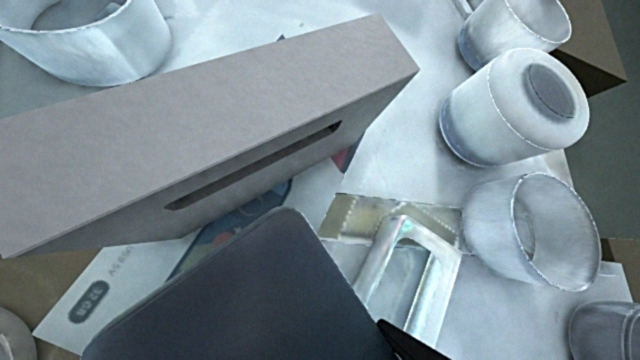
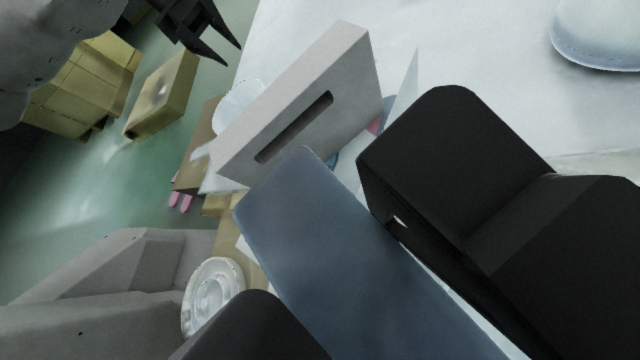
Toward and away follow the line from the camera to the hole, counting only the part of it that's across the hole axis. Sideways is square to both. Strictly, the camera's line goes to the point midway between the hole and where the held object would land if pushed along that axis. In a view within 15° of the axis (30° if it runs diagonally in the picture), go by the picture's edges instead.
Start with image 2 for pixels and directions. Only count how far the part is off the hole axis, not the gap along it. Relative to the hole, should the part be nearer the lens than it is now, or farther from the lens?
Nearer
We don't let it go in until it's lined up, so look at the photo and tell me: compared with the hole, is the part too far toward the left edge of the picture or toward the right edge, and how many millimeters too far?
Toward the left edge, 35 mm
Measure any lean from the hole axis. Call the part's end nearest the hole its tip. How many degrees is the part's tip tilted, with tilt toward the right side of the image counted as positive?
-7.4°
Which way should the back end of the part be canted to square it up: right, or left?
It should be canted left.
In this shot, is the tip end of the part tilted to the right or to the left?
It's tilted to the left.
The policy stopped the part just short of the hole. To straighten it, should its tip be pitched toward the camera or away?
Its tip should be pitched away from the camera.
